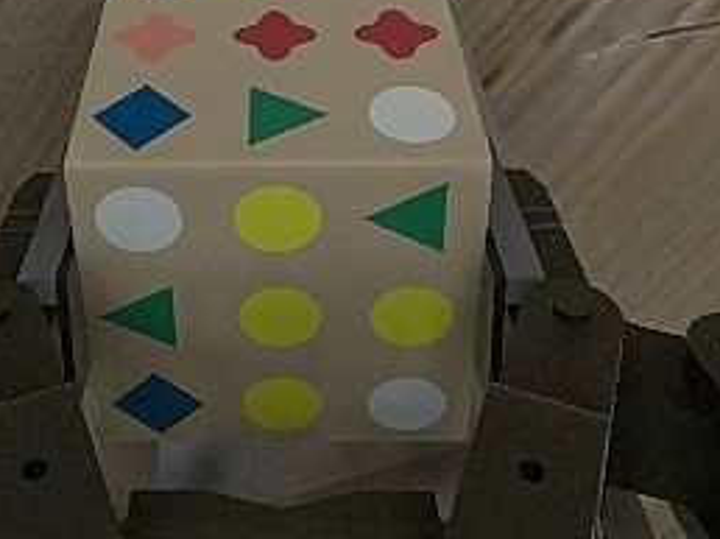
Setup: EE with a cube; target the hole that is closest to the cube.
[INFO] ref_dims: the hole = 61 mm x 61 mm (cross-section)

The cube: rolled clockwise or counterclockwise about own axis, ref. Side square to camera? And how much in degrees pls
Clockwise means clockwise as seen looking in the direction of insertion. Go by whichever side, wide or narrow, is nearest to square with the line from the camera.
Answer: 0°
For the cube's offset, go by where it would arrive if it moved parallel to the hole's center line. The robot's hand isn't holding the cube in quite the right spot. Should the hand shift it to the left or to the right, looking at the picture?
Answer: It should shift it to the right.
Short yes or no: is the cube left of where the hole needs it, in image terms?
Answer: Yes
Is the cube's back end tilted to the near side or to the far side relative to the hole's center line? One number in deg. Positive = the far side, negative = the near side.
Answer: -13
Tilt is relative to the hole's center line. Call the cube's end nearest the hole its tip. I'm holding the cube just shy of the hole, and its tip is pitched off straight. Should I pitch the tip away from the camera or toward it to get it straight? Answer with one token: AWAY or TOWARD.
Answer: TOWARD
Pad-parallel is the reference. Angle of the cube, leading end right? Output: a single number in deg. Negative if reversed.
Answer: 0
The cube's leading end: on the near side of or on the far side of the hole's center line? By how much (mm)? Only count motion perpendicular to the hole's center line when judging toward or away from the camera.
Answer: Near side, 3.5 mm
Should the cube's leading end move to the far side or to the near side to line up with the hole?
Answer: Far side
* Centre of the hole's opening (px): [314, 337]
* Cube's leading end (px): [280, 295]
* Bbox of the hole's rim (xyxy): [149, 184, 510, 535]
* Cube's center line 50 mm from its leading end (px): [275, 69]
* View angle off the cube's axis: 41°
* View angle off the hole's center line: 48°
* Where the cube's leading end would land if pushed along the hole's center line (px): [310, 355]
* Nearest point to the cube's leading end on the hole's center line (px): [285, 277]
